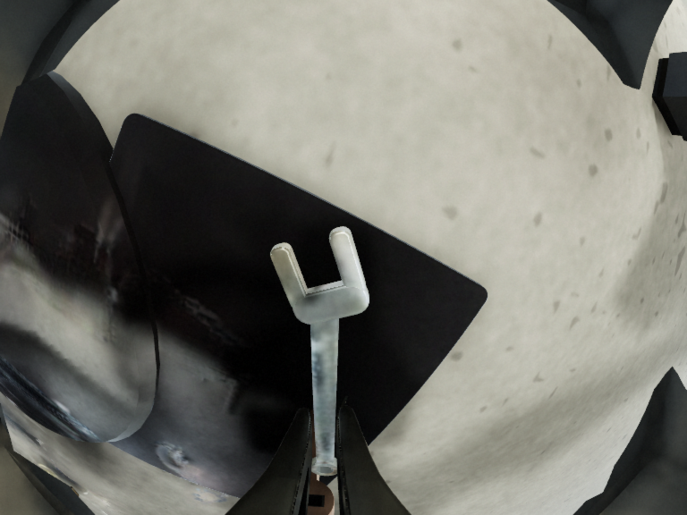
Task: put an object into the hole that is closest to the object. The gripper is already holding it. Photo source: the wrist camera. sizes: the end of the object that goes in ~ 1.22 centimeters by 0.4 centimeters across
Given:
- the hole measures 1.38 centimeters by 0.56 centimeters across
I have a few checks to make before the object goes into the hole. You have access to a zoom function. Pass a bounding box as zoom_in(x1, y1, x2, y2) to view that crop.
zoom_in(250, 375, 390, 515)
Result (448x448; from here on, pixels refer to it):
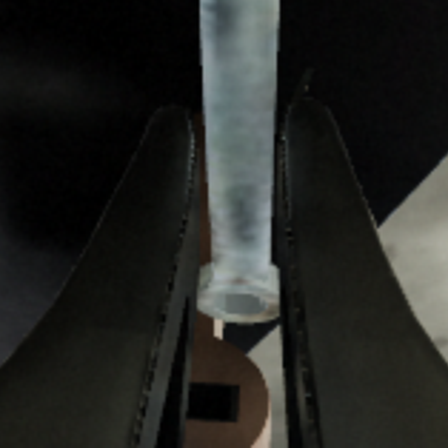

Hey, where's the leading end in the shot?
(241, 310)

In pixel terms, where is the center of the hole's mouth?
(180, 400)

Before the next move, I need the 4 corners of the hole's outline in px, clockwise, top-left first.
(133, 379), (231, 386), (229, 419), (129, 412)

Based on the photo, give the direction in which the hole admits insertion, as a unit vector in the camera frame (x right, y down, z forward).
[-0.04, 0.95, 0.32]

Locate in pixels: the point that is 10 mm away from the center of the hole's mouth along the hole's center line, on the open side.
(176, 370)

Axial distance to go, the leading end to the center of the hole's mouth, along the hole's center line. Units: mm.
11 mm

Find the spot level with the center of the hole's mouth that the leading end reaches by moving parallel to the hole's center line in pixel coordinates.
(242, 347)

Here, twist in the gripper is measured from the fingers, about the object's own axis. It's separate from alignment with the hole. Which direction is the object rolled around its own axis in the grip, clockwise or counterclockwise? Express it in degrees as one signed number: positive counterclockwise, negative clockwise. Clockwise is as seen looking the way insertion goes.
-0.5

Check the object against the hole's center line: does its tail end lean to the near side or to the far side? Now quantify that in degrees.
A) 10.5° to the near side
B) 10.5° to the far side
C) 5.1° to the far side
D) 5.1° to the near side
D

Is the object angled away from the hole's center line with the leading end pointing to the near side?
No

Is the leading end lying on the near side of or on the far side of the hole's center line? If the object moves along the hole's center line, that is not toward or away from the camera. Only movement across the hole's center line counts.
Far side

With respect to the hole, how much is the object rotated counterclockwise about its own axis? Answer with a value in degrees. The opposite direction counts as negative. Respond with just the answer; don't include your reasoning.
-0.1

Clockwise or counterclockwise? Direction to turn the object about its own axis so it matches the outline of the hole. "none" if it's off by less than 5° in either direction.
none
